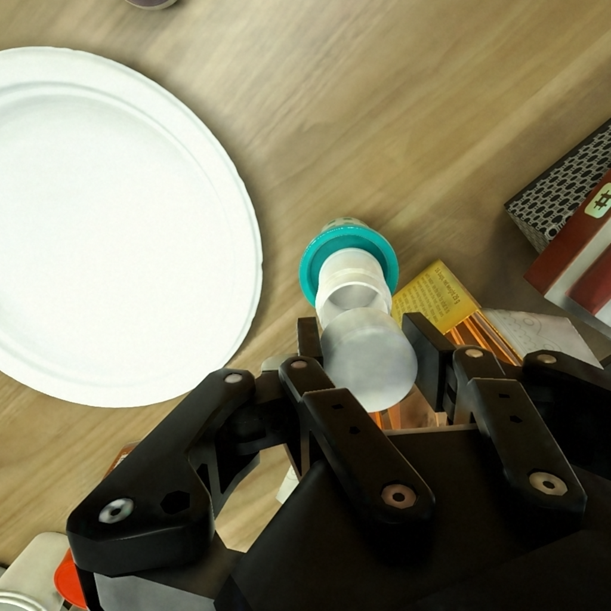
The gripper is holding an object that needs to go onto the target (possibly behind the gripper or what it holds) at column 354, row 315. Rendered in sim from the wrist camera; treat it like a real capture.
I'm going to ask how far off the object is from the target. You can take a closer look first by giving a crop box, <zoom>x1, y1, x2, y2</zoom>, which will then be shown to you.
<zoom>280, 230, 460, 410</zoom>
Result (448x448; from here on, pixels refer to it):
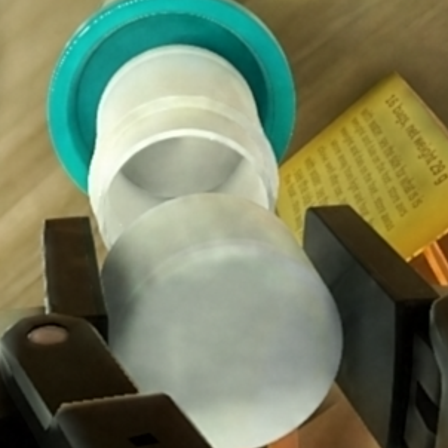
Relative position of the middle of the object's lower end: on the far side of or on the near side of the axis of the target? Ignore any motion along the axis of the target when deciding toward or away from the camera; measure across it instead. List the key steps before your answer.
Leading end at (202, 292), target at (186, 214)
Gap along the axis ≈ 18.7 mm
Pushed straight on, it lands at (194, 240)
Its miss has a component of 27.0 px to the far side
Scale that way ≈ 5.41 px/mm
Offset = 27.0 / 5.41 = 5.0 mm
Answer: Far side
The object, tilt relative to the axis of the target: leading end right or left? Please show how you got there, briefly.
Leading end at (202, 292)
20 mm back along its center line: (230, 357)
If it were straight, that would be at (211, 361)
The difference has a component of 18.6 px right
At about 7.39 px/mm, that's 18.6 / 7.39 = 2.5 mm
Its back end leans asin(2.5 / 20) = 7° that way, so its leading end points left
Answer: Left
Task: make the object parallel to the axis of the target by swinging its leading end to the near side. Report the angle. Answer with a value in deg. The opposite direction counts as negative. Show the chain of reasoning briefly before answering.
If it were straight, the object would be seen about 28° from end-on
It's seen about 28° from end-on
Its back end leans 28 - 28 = 0°
Answer: 0
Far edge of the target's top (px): (197, 292)
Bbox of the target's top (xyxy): [97, 130, 275, 293]
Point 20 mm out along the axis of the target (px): (193, 268)
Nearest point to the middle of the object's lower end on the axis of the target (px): (193, 264)
